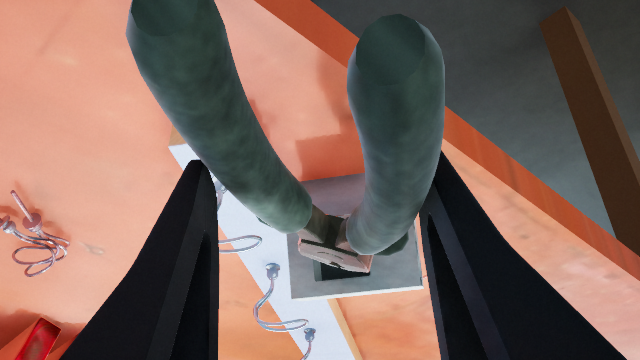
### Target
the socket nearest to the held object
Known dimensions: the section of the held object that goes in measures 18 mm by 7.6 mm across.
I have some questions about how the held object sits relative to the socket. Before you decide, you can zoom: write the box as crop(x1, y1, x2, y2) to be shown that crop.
crop(250, 170, 390, 310)
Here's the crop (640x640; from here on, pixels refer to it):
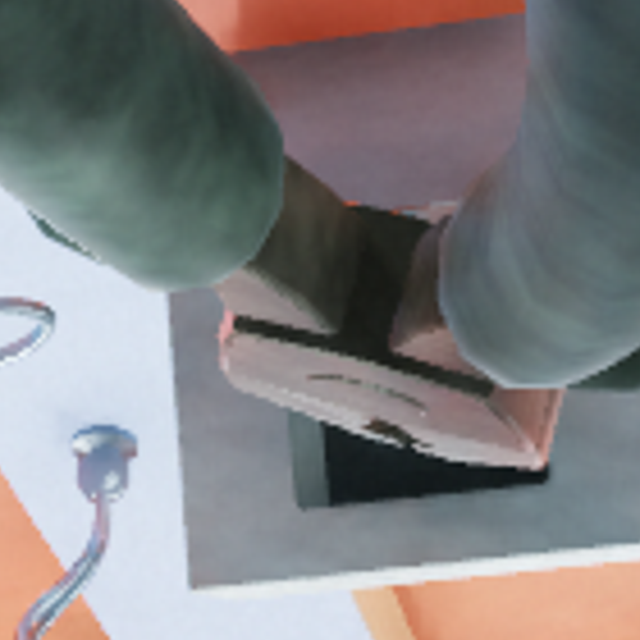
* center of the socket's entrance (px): (416, 427)
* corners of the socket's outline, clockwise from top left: (283, 373), (536, 343), (552, 483), (295, 510)
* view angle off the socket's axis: 10.7 deg
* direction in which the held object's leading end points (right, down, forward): [0.08, 0.30, 0.95]
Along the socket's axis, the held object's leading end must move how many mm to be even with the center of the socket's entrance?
Can't tell exactly when looking along the axis: probably 0 to 14 mm. A side view would help.
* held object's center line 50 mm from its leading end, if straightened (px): (300, 355)
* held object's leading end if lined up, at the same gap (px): (413, 425)
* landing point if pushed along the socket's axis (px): (420, 425)
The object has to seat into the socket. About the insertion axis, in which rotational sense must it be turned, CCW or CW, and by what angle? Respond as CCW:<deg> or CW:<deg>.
CCW:20.7
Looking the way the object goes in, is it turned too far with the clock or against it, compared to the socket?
With it
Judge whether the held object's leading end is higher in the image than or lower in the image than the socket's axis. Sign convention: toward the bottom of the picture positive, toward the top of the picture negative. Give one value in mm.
-0.1
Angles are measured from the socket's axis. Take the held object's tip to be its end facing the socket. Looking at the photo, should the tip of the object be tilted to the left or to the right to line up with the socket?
To the right.
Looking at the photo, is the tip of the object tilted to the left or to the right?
To the left.
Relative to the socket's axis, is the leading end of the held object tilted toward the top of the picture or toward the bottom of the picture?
down
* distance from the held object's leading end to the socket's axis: 0.4 mm
